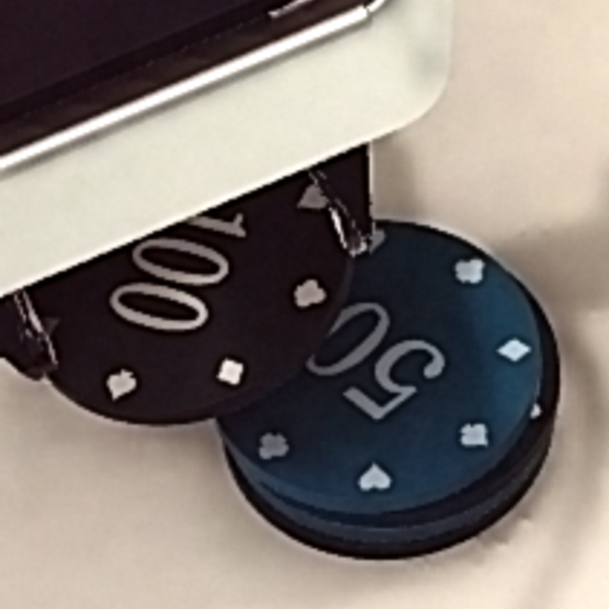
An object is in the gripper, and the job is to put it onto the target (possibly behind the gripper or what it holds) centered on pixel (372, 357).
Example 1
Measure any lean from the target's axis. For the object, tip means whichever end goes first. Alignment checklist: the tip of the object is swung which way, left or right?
right

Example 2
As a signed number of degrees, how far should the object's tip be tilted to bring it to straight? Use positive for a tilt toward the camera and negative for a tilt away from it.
+2°

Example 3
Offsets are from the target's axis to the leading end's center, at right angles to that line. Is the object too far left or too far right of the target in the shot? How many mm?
Left, 19.5 mm

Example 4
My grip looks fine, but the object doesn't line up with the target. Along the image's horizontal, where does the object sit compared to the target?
To the left of it.

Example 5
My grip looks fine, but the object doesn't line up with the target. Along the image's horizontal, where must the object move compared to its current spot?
To the right of it.
